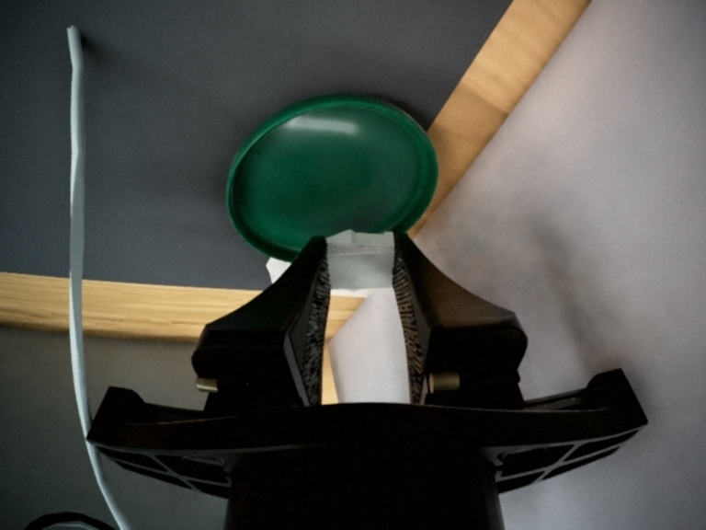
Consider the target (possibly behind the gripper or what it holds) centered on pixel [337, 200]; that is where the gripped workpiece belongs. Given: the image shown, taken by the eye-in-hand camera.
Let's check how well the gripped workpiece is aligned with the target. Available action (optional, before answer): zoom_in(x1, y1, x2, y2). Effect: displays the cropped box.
zoom_in(80, 0, 480, 400)
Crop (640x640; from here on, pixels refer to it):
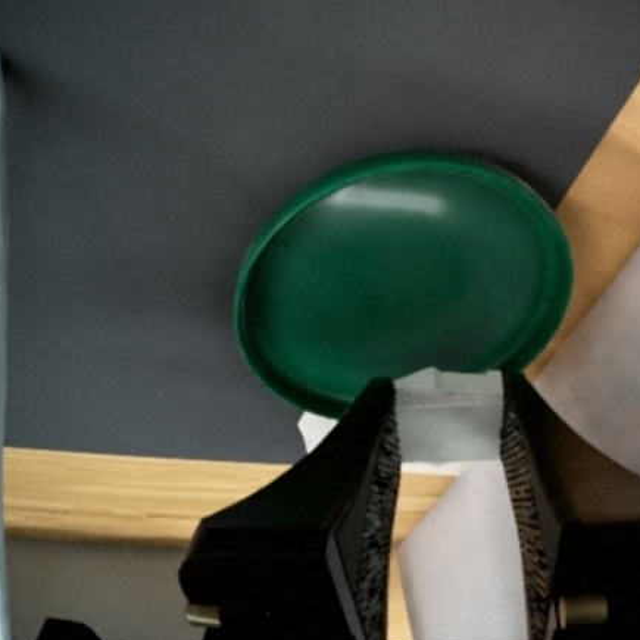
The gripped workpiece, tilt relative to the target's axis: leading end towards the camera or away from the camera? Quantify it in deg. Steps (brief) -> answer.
If it were straight, the gripped workpiece would be seen about 55° from end-on
It's seen about 48° from end-on
Its back end leans 55 - 48 = 7° towards the camera, so its leading end points away from the camera
Answer: 7 degrees away
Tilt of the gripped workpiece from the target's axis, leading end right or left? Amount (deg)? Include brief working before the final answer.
Leading end at (447, 407)
10 mm back along its center line: (448, 438)
If it were straight, that would be at (456, 439)
The difference has a component of 7.9 px left
At about 4.09 px/mm, that's 7.9 / 4.09 = 1.9 mm
Its back end leans asin(1.9 / 10) = 11° that way, so its leading end points right
Answer: 11 degrees right
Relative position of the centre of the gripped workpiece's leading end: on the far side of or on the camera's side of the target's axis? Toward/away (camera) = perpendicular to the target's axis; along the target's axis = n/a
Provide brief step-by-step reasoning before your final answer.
Leading end at (447, 407), target at (411, 320)
Gap along the axis ≈ 16.8 mm
Pushed straight in, it lands at (432, 359)
Its miss has a component of 43.6 px away from the camera
Scale that way ≈ 2.57 px/mm
Offset = 43.6 / 2.57 = 17.0 mm
Answer: Far side
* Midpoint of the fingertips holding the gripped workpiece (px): (448, 412)
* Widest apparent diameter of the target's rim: 334 px
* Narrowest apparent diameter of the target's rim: 242 px
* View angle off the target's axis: 45 degrees
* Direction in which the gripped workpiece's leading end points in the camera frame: [-0.01, -0.76, 0.64]
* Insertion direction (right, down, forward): [-0.22, -0.80, 0.55]
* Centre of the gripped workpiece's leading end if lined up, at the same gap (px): (425, 370)
